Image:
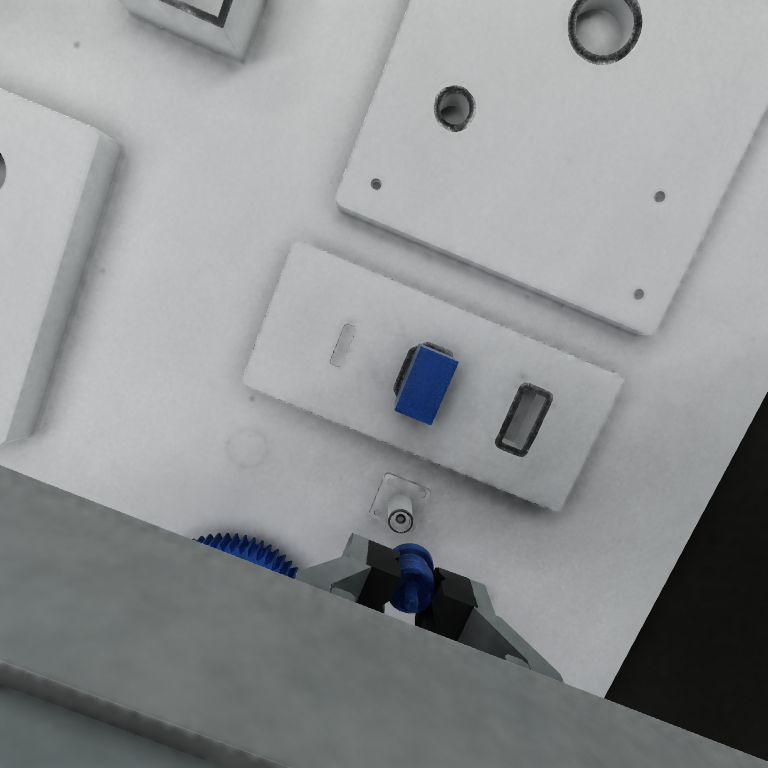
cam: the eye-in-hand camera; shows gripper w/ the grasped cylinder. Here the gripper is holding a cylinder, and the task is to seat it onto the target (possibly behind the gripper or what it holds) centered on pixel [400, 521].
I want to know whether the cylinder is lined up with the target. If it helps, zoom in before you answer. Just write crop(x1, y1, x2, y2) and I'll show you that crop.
crop(340, 480, 490, 630)
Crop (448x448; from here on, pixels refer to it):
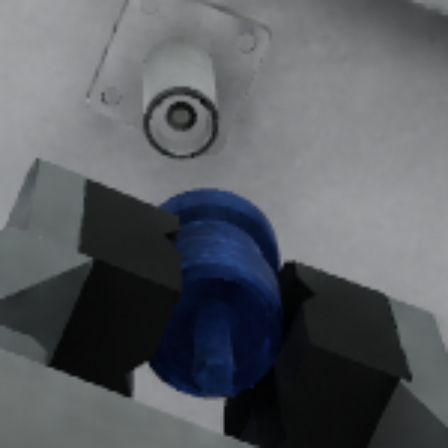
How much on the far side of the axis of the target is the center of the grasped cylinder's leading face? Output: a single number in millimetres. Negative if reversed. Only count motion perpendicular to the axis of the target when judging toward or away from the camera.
7.7
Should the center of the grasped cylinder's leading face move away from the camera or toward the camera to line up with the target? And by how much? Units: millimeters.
7.7 mm toward
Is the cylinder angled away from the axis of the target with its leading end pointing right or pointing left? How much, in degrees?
0°
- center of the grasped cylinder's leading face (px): [206, 251]
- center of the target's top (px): [181, 125]
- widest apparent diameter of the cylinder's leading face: 143 px
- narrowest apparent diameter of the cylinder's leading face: 131 px
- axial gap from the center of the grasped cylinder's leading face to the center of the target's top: 13.3 mm
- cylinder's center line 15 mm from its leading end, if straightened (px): [212, 335]
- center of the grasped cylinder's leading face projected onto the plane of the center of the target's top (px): [202, 190]
